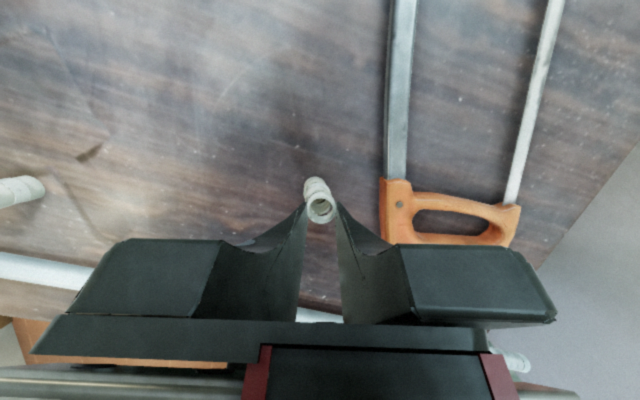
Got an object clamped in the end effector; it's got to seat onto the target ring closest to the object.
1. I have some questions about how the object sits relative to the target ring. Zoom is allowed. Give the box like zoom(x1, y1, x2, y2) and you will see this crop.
zoom(270, 160, 370, 260)
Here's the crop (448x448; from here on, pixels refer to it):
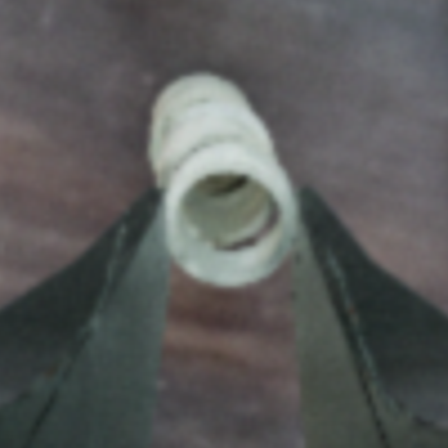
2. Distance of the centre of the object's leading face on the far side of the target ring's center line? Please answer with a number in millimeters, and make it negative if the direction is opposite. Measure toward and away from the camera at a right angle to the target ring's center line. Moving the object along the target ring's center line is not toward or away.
0.6
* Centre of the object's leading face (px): x=230, y=203
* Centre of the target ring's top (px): x=218, y=190
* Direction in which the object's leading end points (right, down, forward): [0.04, -0.30, 0.95]
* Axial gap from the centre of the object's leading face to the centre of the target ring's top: 5.0 mm
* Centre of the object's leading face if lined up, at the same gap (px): x=219, y=201
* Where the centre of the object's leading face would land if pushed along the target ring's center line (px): x=228, y=191
